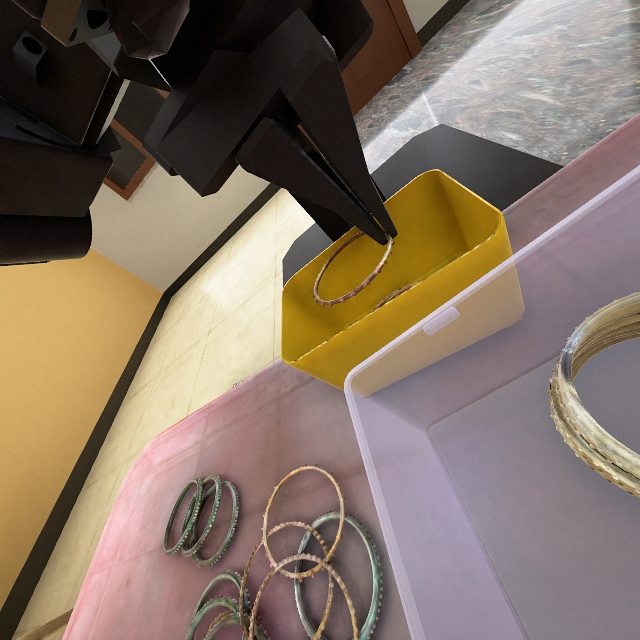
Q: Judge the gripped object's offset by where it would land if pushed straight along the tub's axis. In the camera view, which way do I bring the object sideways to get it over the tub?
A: To the right
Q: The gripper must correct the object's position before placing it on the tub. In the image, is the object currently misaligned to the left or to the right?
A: To the left
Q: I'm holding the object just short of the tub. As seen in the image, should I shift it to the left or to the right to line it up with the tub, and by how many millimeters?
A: To the right, 4.3 mm
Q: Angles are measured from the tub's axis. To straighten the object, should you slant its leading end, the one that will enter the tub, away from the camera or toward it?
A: away
